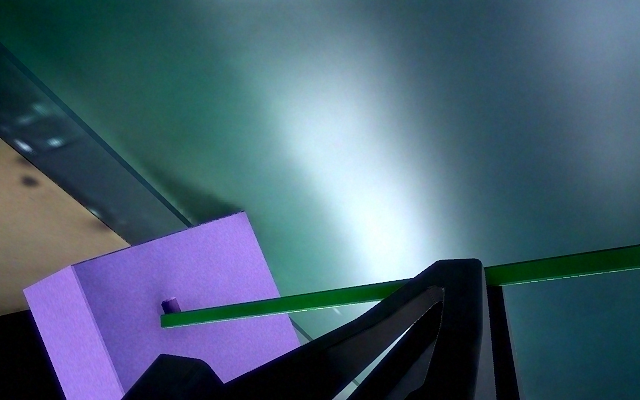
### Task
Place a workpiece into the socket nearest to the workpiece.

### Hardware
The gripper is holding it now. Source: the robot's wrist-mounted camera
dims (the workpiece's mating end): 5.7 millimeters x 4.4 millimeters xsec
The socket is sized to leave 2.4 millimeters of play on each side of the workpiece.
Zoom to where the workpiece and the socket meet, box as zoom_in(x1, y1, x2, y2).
zoom_in(150, 260, 260, 370)
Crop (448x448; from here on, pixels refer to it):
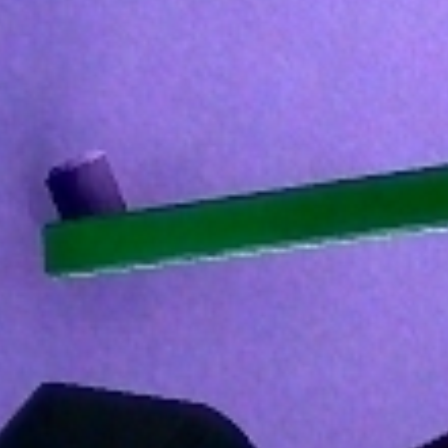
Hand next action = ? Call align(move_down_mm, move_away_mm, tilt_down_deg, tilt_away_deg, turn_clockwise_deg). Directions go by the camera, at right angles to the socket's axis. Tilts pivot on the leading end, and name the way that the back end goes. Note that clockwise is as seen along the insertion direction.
align(-3.5, 8.5, -8, 2, -19)
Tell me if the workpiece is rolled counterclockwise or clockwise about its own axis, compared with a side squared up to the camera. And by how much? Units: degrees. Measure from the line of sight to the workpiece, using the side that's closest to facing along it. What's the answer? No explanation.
3.8° clockwise
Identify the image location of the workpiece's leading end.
(59, 249)
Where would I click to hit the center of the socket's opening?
(90, 203)
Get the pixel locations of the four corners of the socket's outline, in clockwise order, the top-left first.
(41, 173), (101, 146), (137, 232), (78, 263)
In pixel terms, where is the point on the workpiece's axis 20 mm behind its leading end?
(189, 231)
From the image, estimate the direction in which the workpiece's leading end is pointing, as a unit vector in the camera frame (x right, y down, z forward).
[-0.81, 0.21, 0.54]
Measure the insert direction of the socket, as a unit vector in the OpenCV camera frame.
[-0.79, 0.35, 0.51]
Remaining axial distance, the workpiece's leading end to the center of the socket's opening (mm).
3.0 mm
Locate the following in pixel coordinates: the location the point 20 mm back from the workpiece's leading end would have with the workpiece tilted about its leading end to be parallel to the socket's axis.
(187, 202)
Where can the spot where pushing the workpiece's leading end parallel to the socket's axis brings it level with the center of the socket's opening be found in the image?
(41, 256)
